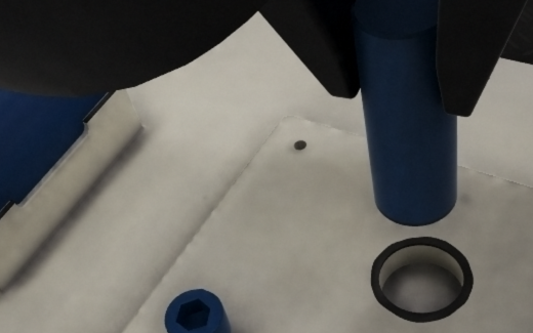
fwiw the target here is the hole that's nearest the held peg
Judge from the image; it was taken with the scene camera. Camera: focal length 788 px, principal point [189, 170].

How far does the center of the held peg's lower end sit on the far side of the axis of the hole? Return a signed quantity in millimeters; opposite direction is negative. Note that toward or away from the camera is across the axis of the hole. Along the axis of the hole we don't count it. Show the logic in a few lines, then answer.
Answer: Leading end at [415, 195], hole at [420, 277]
Gap along the axis ≈ 26.2 mm
Pushed straight in, it lands at [421, 267]
Its miss has a component of 9.6 px away from the camera
Scale that way ≈ 3.79 px/mm
Offset = 9.6 / 3.79 = 2.5 mm
=> 2.5

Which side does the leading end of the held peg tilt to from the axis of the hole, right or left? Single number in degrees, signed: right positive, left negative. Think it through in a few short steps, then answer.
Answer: Leading end at [415, 195]
30 mm back along its center line: [408, 88]
If it were straight, that would be at [406, 88]
The difference has a component of 1.9 px right
At about 6.01 px/mm, that's 1.9 / 6.01 = 0.3 mm
Its tail end leans asin(0.3 / 30) = 1° that way, so its leading end points left
=> -1

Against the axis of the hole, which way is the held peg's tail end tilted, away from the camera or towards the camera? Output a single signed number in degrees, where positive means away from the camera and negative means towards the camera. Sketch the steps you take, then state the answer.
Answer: Leading end at [415, 195]
30 mm back along its center line: [408, 88]
If it were straight, that would be at [406, 88]
The difference has a component of 0.2 px towards the camera
At about 4.05 px/mm, that's 0.2 / 4.05 = 0.0 mm
Its tail end leans asin(0.0 / 30) = 0° that way
=> 0

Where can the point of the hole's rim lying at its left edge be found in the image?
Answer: [378, 278]

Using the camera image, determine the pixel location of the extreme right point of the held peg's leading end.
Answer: [457, 192]

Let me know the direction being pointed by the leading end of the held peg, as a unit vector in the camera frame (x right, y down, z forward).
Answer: [0.25, 0.64, 0.73]

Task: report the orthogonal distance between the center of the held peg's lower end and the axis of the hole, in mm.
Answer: 2.5
